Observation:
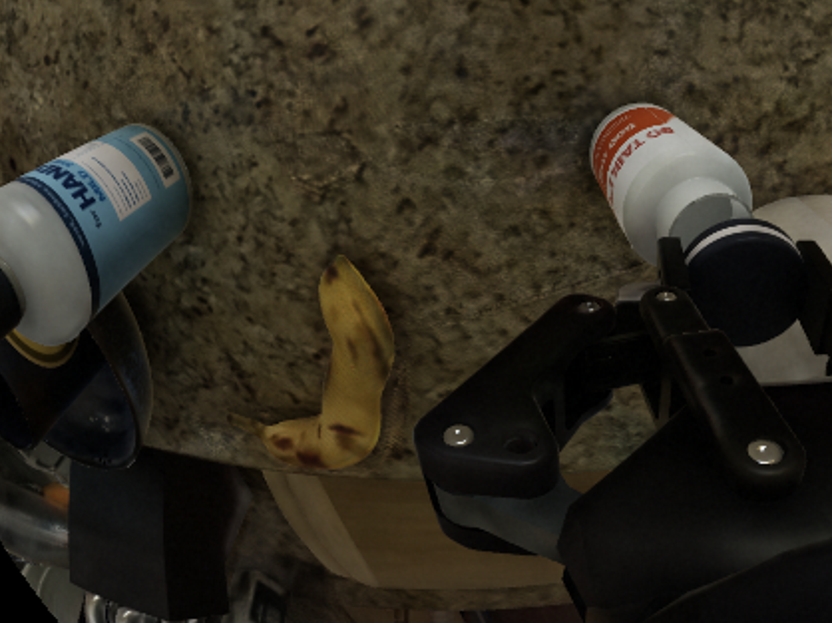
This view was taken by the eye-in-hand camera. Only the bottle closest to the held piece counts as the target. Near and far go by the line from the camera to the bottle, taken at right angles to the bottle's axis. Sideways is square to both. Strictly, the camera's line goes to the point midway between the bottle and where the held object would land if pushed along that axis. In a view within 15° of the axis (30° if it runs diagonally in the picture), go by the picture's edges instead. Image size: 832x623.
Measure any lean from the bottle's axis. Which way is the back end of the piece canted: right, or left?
It's canted left.
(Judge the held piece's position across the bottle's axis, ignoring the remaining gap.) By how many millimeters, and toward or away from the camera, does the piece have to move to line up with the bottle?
8.2 mm toward the camera.
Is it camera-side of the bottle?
No.
